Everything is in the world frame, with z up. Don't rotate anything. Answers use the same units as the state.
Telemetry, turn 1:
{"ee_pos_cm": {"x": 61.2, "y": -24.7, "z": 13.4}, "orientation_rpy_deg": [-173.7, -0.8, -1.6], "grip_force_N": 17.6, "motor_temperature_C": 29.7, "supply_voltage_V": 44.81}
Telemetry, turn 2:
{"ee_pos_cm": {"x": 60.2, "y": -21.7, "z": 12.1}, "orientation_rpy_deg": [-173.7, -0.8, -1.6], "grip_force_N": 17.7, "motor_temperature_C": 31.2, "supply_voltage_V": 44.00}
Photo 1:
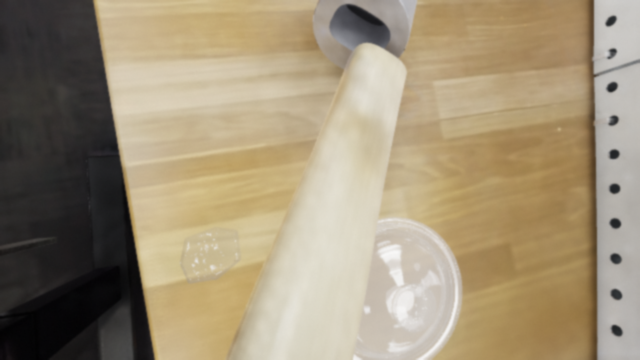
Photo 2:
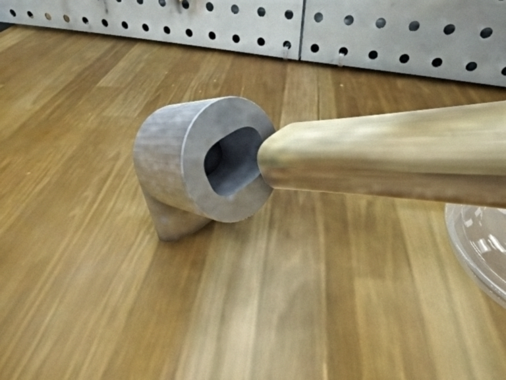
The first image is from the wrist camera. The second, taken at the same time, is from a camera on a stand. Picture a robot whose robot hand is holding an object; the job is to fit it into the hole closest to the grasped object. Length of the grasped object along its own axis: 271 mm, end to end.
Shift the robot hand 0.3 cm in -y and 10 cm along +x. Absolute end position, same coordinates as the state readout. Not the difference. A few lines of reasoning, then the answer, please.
Now at {"x": 60.2, "y": -21.7, "z": 12.1}
Move by {"x": 10.0, "y": -0.3, "z": 0.0}
x: 60.2 + 10.0 = 70.2
y: -21.7 - 0.3 = -22.0
z: 12.1 + 0.0 = 12.1
Final answer: {"x": 70.2, "y": -22.0, "z": 12.1}
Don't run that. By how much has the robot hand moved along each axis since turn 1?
{"x": -1.0, "y": 3.0, "z": -1.3}
